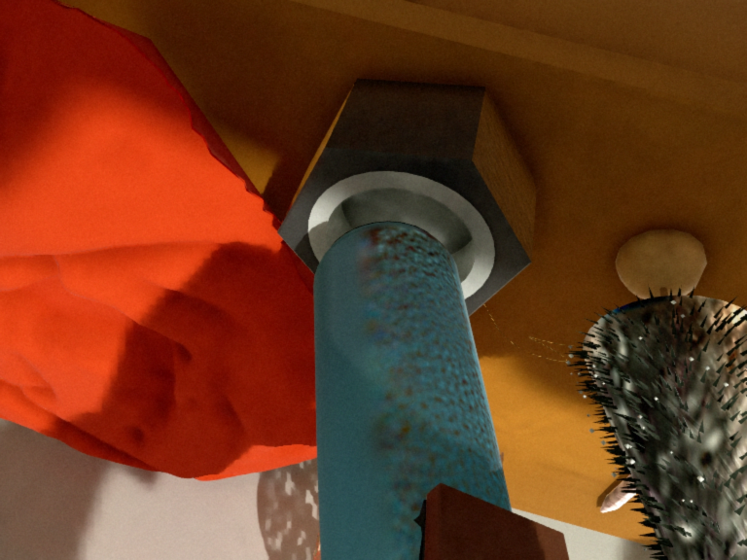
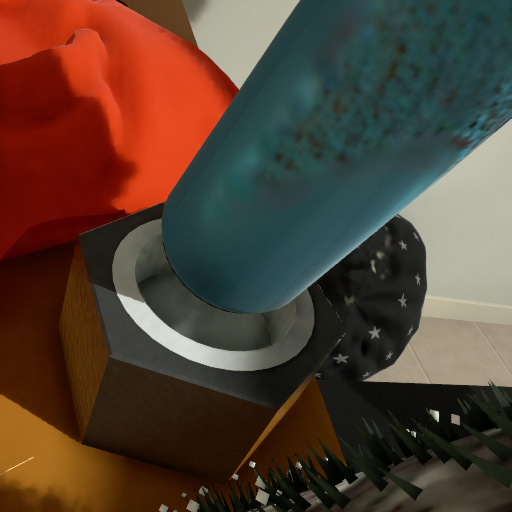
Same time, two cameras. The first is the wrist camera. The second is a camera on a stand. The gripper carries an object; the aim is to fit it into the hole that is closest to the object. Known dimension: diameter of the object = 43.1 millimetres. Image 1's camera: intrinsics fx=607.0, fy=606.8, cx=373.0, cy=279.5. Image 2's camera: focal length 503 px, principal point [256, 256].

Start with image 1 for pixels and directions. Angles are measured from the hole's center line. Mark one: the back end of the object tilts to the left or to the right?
right
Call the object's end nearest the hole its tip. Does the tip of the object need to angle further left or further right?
Further right
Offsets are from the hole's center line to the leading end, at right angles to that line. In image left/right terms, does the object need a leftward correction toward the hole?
No
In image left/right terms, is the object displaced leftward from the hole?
Yes
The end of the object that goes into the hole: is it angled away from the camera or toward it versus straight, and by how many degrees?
Away from the camera, 6°
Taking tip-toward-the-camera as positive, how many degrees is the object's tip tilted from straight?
-6 degrees
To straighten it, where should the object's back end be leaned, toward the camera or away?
It should be leaned away from the camera.
